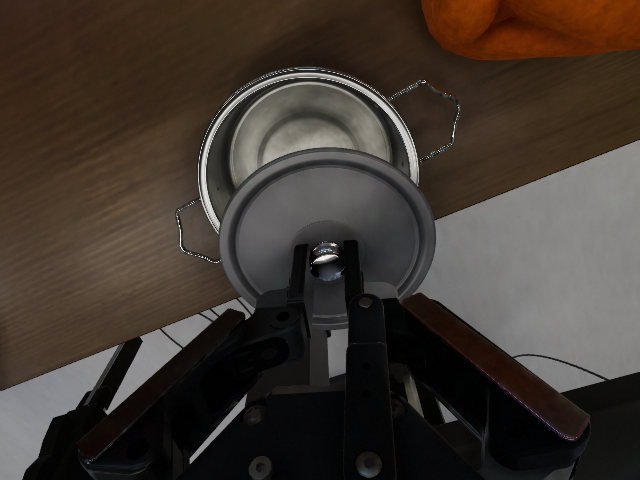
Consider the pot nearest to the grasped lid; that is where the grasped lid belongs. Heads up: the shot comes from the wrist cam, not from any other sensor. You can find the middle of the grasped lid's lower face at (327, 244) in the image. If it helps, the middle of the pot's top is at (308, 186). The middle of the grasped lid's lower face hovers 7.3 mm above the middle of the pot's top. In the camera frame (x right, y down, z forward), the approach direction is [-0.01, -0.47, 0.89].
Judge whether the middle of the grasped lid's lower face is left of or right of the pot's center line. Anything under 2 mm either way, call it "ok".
Right
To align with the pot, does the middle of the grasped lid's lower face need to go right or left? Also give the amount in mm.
8.4 mm left
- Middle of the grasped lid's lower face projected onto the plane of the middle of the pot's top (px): (327, 236)
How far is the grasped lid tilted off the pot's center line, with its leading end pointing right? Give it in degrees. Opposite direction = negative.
0
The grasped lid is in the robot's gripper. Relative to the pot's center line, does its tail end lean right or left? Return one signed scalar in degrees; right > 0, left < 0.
0
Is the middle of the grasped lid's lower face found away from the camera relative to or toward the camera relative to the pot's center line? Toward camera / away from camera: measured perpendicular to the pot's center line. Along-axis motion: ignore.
Away
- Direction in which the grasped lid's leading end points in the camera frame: [-0.01, -0.54, 0.84]
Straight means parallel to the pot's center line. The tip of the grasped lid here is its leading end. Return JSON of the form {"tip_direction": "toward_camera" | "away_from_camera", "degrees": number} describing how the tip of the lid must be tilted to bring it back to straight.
{"tip_direction": "away_from_camera", "degrees": 5}
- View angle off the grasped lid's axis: 33°
